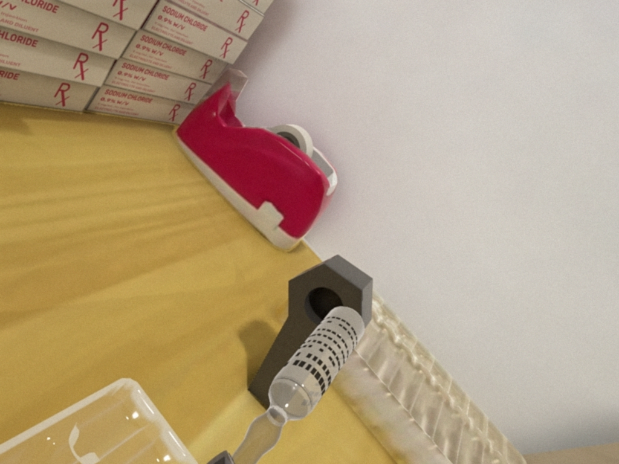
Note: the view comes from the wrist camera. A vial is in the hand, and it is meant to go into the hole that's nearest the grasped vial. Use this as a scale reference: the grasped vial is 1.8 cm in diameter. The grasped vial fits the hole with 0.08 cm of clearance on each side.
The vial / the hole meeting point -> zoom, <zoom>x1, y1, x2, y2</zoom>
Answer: <zoom>240, 250, 430, 440</zoom>
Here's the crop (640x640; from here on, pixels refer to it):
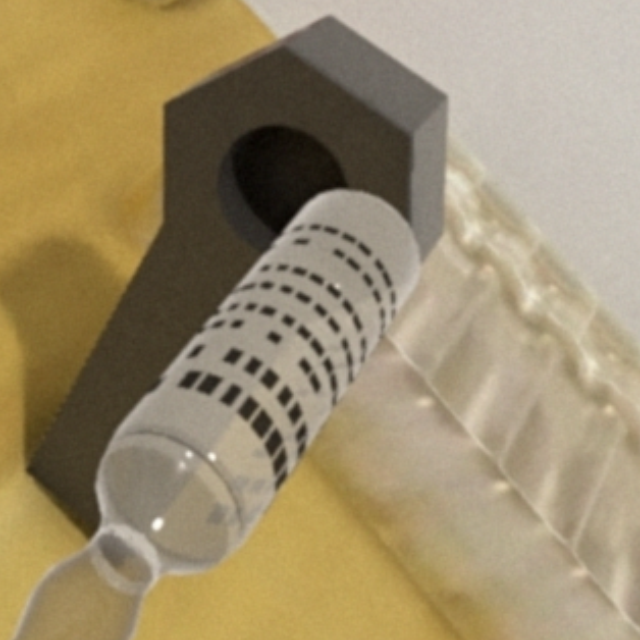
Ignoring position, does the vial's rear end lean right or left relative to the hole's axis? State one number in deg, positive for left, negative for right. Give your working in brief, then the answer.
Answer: Leading end at [362, 243]
50 mm back along its center line: [179, 486]
If it were straight, that would be at [226, 406]
The difference has a component of 53.6 px left
At about 8.98 px/mm, that's 53.6 / 8.98 = 6.0 mm
Its rear end leans asin(6.0 / 50) = 7° that way, so its leading end points right
So: 7
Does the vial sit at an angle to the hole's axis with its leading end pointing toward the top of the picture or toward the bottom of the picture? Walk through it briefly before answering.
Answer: Leading end at [362, 243]
50 mm back along its center line: [179, 486]
If it were straight, that would be at [226, 406]
The difference has a component of 96.7 px toward the bottom of the picture
At about 8.87 px/mm, that's 96.7 / 8.87 = 10.9 mm
Its rear end leans asin(10.9 / 50) = 13° that way, so its leading end points toward the top of the picture
So: Up
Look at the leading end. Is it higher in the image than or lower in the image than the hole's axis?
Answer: Lower
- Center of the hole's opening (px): [282, 192]
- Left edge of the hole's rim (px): [216, 184]
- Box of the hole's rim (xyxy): [216, 125, 349, 259]
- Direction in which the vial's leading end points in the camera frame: [0.46, -0.36, 0.81]
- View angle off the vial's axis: 40 degrees
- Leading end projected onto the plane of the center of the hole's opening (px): [378, 224]
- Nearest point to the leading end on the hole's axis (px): [262, 210]
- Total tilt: 14 degrees
